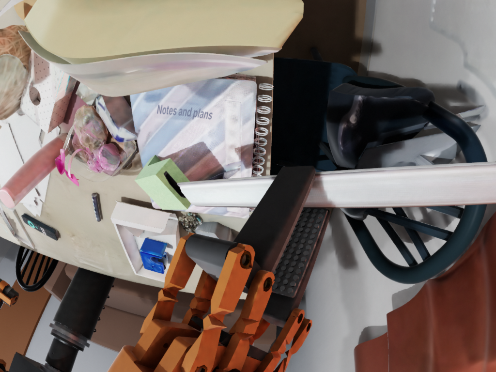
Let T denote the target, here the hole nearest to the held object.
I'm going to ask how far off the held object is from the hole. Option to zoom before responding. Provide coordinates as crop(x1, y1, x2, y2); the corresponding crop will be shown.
crop(140, 140, 280, 280)
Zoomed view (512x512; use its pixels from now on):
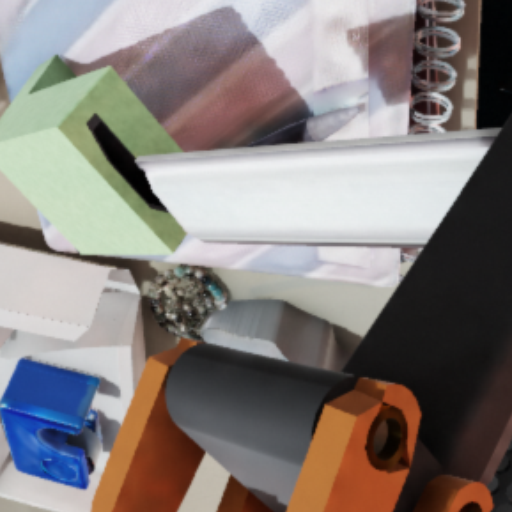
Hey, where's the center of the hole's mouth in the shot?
(132, 171)
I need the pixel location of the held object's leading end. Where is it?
(170, 204)
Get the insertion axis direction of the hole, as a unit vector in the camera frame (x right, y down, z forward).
[-0.74, 0.08, 0.67]
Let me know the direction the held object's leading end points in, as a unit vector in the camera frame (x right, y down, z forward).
[-0.80, 0.04, 0.59]
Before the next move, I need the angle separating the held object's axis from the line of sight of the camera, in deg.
39°
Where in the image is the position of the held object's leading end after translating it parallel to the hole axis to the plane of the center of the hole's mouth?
(115, 208)
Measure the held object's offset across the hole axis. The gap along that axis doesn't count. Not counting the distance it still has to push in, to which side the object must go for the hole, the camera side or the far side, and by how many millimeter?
To the far side, 7.2 mm.
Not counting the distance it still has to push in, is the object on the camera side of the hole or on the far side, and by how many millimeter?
On the camera side, 7.2 mm.
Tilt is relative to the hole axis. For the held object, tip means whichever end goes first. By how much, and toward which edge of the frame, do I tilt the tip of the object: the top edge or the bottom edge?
2° toward the bottom edge
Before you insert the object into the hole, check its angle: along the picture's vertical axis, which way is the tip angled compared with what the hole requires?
Up
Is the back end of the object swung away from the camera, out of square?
Yes
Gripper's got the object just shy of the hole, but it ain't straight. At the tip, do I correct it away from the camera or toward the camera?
Away
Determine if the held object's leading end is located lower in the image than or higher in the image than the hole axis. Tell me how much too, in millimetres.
lower, 9.8 mm
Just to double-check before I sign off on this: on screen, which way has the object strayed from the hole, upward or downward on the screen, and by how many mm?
Downward, 9.8 mm
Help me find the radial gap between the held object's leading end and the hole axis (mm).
12.1 mm
